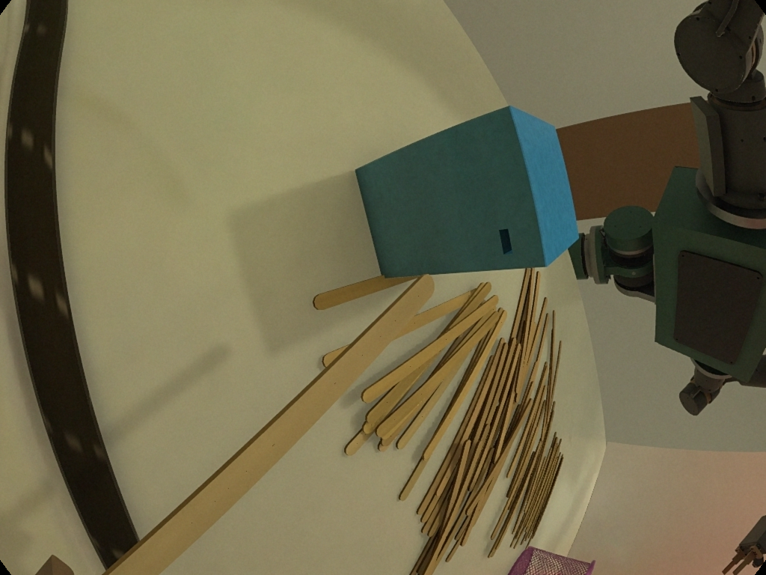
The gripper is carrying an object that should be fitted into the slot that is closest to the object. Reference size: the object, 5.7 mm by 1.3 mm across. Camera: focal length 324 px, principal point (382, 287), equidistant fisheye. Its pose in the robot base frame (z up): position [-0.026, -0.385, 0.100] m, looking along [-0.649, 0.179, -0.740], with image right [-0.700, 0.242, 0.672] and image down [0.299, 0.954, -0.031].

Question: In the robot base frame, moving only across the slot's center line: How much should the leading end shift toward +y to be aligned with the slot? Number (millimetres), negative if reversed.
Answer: -3.4
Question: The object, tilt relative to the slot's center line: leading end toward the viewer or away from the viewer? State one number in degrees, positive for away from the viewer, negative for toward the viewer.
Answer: +1.8
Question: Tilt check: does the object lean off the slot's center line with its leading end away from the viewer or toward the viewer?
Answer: Away
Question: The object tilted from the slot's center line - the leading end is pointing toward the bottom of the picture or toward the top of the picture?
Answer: Up
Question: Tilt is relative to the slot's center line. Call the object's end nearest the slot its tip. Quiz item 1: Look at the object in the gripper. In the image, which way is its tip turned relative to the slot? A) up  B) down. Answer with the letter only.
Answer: A
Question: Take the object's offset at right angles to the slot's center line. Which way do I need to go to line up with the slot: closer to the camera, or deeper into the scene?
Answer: Closer to the camera.
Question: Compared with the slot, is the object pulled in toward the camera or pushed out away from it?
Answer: Pushed out
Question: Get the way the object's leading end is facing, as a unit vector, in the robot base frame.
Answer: [-0.97, -0.22, -0.10]
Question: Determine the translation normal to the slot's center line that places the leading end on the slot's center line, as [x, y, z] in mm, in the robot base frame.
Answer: [0.0, -3.4, 8.7]
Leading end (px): (431, 280)
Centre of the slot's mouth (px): (505, 241)
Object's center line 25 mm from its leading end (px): (372, 342)
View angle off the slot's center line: 26.4°
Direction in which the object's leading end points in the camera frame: [0.56, -0.50, 0.66]
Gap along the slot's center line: 27.7 mm
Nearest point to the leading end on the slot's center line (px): (457, 264)
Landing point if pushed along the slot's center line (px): (483, 255)
